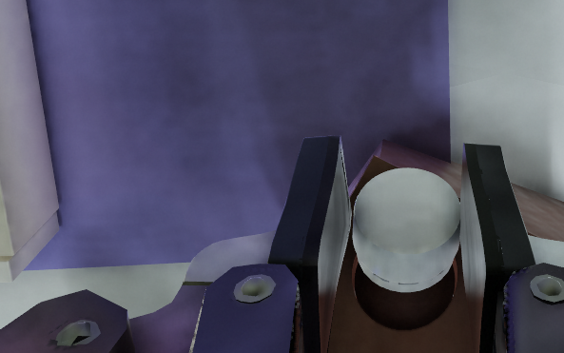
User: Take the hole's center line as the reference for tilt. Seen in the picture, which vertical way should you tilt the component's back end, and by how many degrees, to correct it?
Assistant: Down, 22°
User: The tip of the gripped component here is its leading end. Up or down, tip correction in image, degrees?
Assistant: Up 22°
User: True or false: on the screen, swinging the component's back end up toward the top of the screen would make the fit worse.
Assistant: True
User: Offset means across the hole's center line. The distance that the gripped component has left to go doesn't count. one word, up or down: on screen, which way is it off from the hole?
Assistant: up
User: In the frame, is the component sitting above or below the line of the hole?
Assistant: Above
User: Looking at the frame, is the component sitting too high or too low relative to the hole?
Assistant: Too high
